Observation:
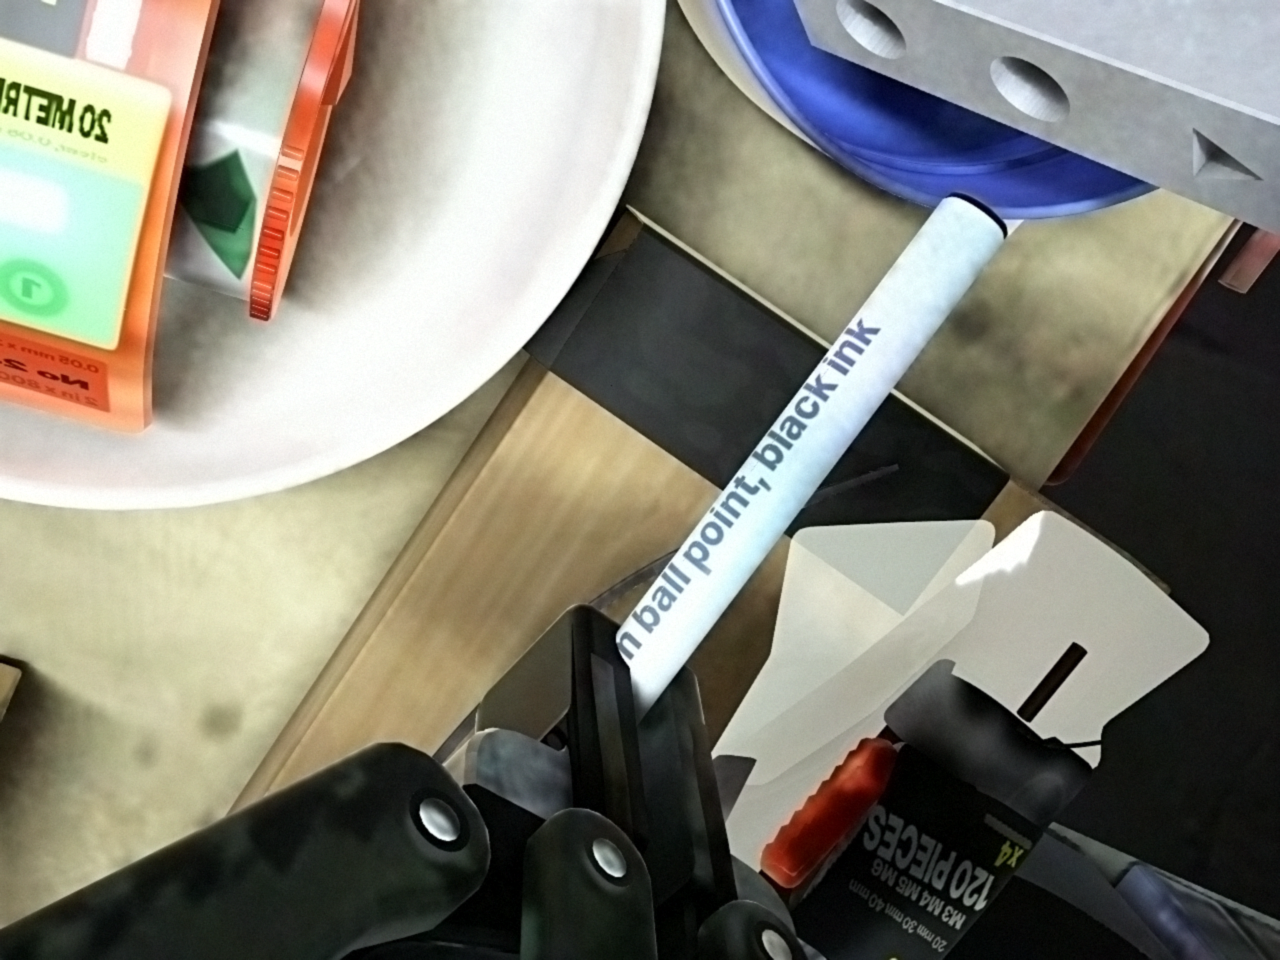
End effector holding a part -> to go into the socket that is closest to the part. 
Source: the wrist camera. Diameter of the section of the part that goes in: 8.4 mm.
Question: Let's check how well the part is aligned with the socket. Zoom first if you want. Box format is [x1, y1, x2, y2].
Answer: [760, 0, 1280, 520]
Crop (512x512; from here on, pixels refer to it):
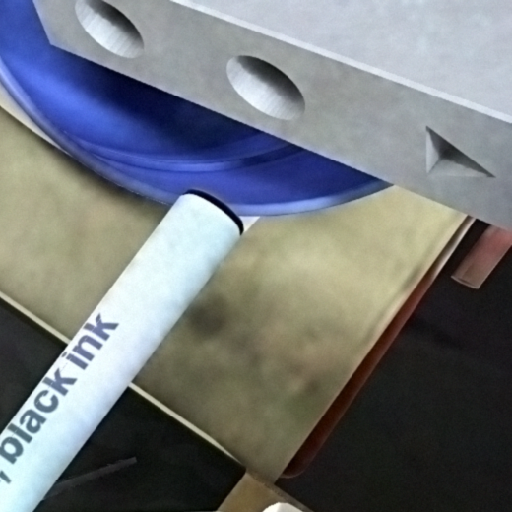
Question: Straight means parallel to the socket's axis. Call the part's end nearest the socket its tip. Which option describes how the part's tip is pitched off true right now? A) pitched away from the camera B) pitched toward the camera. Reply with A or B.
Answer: B
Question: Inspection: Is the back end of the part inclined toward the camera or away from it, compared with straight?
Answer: The back end is inclined 7° away from the camera.
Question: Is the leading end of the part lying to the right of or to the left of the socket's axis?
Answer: Right
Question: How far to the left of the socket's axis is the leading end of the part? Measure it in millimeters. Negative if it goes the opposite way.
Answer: -4
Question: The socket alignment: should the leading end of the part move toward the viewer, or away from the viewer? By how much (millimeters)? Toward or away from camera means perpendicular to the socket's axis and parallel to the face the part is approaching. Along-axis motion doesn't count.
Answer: 0 mm
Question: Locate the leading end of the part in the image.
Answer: (216, 208)
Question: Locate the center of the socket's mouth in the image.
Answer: (265, 88)
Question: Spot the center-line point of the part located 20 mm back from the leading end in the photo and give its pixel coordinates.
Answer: (112, 346)
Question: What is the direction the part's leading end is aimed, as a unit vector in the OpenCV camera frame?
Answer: [0.60, -0.80, -0.05]
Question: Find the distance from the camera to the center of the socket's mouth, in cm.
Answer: 16.0 cm
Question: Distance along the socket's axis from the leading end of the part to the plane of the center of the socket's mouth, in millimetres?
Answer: 15 mm
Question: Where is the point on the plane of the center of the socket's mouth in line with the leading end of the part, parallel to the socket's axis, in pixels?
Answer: (293, 106)
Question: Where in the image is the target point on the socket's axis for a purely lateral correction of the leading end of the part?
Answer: (188, 189)
